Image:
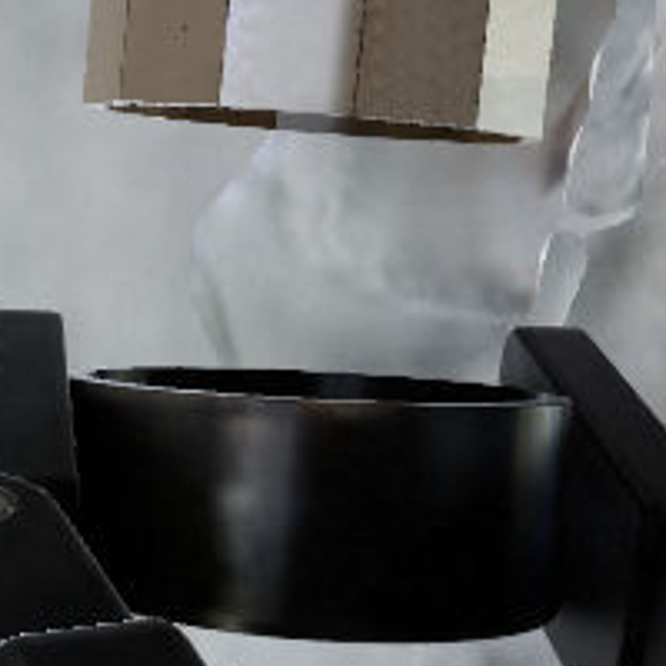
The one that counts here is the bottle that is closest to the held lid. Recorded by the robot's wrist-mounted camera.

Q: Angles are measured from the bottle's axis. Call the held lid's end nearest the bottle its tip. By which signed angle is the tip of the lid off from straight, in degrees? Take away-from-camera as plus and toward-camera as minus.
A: +1.8°
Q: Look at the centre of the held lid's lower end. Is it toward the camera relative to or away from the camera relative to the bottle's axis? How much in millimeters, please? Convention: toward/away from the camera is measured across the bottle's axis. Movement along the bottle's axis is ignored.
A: Hard to tell from this view: somewhere between 5.0 mm toward and 17.0 mm away. I'd look again from closer, or from another side.
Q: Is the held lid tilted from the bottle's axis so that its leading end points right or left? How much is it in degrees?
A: Left, 3.4 degrees
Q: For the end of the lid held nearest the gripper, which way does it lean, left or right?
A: right
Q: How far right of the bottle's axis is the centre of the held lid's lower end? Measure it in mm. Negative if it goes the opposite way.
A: 2.3
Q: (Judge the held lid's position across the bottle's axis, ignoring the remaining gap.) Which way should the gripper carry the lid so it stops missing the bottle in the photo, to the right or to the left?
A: It should carry it to the left.
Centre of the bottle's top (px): [308, 126]
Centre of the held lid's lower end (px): [310, 383]
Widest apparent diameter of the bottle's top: 456 px
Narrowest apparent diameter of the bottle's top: 25 px
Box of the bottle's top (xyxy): [86, 103, 542, 146]
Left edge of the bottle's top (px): [84, 109]
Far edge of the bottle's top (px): [308, 137]
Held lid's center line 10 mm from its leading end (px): [306, 494]
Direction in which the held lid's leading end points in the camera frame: [0.04, -1.00, 0.00]
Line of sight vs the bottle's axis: 86.9 degrees
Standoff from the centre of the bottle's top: 22.5 mm
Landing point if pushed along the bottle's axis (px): [334, 132]
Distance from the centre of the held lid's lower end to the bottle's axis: 6.7 mm
